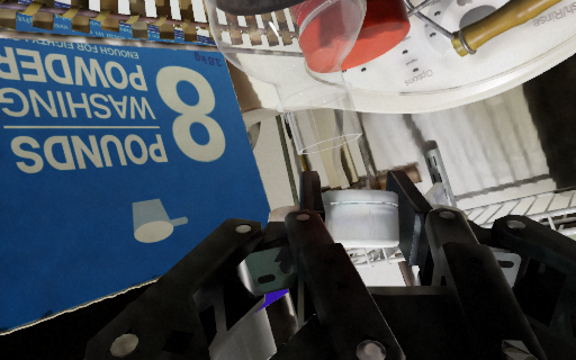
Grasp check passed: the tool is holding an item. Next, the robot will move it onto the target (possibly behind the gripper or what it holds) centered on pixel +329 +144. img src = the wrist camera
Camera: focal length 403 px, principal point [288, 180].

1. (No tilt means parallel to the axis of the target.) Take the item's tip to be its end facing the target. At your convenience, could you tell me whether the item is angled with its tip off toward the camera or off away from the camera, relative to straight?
Away
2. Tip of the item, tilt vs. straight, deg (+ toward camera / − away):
-9°
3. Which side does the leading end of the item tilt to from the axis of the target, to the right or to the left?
right
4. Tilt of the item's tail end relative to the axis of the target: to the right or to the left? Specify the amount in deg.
left, 14°
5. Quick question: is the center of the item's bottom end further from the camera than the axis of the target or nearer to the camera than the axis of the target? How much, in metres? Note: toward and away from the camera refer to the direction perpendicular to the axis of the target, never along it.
Unclear from this view: somewhere between 0.007 m nearer and 0.006 m further. A closer look or another angle would help.
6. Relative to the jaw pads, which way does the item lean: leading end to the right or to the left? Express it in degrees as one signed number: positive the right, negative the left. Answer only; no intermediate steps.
1
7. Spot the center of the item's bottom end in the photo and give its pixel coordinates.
[356, 195]
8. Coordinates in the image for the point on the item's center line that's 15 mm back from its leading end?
[357, 234]
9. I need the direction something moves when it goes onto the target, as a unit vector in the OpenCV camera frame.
[-0.27, -0.96, 0.08]
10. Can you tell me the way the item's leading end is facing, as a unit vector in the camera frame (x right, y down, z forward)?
[0.00, -0.98, 0.20]
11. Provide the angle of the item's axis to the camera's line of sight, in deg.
81°
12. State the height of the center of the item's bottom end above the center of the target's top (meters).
0.022 m
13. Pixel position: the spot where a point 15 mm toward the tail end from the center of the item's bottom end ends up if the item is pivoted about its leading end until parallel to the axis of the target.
[367, 233]
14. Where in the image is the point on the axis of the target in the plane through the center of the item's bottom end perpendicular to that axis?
[345, 199]
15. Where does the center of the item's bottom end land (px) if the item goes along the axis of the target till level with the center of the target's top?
[340, 142]
